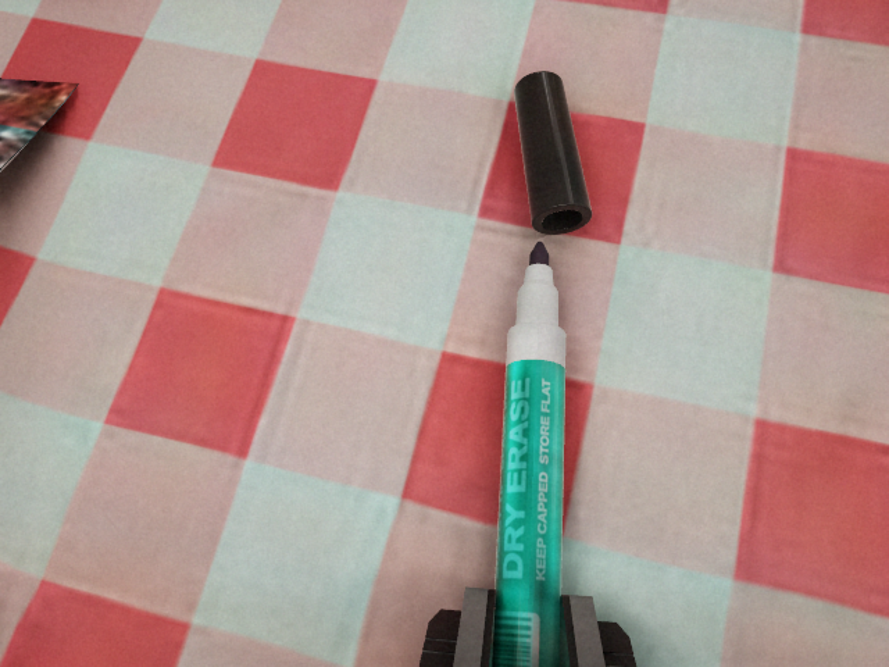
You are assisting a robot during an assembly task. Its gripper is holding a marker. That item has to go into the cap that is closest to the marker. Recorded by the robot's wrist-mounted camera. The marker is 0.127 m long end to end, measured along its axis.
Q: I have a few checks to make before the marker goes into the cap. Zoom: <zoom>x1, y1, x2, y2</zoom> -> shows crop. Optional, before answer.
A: <zoom>460, 190, 620, 350</zoom>
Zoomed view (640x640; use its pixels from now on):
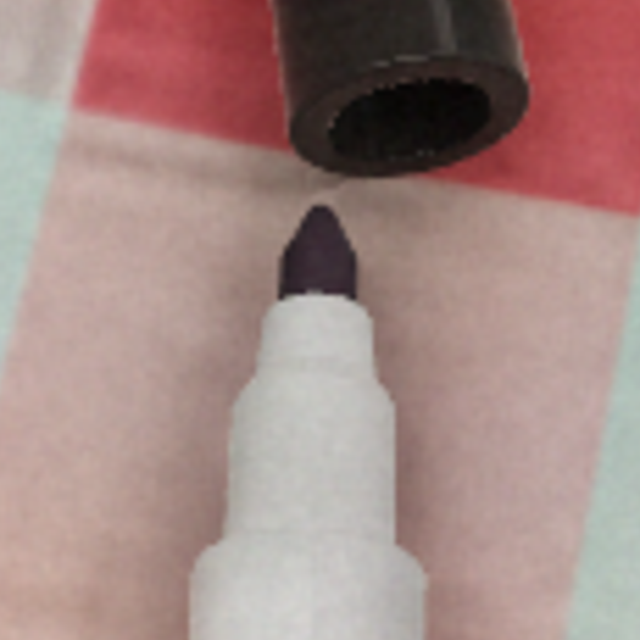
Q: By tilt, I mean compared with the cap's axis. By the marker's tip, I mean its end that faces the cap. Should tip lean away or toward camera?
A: toward
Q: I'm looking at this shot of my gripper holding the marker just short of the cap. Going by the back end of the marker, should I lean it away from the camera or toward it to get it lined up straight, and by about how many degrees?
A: Away from the camera, 4°
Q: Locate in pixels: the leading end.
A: (321, 207)
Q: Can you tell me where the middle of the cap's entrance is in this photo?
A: (409, 121)
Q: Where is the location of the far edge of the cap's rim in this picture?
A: (414, 158)
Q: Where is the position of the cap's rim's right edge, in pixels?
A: (491, 106)
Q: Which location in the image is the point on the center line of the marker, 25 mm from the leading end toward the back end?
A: (309, 552)
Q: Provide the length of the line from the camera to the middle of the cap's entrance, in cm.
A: 21.5 cm
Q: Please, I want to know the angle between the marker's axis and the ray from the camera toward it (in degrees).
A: 61 deg
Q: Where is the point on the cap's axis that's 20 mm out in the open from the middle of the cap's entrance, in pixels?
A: (457, 392)
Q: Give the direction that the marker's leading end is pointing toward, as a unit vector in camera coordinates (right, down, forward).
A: [0.08, -0.92, 0.38]
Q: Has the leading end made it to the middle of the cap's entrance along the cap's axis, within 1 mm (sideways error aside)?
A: No
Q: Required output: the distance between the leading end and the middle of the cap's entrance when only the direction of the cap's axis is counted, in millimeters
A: 5.4 mm
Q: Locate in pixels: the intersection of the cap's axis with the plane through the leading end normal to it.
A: (422, 192)
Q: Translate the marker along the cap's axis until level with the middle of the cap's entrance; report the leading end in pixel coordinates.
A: (309, 136)
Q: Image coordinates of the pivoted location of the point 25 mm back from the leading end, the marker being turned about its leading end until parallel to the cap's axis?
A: (377, 555)
